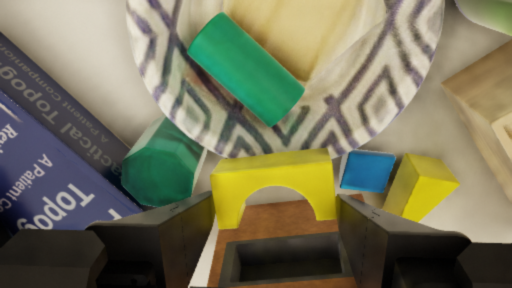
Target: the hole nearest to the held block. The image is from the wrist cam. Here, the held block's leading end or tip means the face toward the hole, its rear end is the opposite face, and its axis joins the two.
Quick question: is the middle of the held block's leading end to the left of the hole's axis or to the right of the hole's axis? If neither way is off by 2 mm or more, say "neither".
neither

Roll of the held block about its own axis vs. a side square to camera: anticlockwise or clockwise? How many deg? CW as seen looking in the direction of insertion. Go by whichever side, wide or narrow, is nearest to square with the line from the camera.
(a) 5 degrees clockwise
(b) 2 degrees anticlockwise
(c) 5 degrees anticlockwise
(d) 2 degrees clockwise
a

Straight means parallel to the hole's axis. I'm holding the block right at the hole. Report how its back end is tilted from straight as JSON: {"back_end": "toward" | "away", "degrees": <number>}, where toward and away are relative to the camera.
{"back_end": "away", "degrees": 12}

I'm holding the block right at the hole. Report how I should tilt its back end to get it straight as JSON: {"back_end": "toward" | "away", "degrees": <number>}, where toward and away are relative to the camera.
{"back_end": "toward", "degrees": 12}

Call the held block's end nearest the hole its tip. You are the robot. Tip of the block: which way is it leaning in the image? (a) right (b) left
b

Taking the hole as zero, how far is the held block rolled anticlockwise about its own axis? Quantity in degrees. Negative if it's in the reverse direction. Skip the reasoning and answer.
-1

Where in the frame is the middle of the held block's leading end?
(278, 213)

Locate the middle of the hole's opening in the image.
(286, 257)

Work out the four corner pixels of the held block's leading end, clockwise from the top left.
(227, 207), (332, 198), (338, 220), (218, 230)

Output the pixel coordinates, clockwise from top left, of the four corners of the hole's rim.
(235, 244), (337, 234), (345, 273), (229, 282)

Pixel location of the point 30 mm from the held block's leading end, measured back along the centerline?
(271, 160)

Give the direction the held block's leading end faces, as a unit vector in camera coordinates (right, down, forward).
[0.14, 0.96, 0.23]

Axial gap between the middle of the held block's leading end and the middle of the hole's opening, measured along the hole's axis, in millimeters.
30.4 mm

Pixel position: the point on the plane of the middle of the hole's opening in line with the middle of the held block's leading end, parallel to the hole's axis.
(285, 256)

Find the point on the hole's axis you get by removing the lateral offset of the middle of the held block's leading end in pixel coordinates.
(278, 214)

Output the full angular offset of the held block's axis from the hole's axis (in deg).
12 degrees
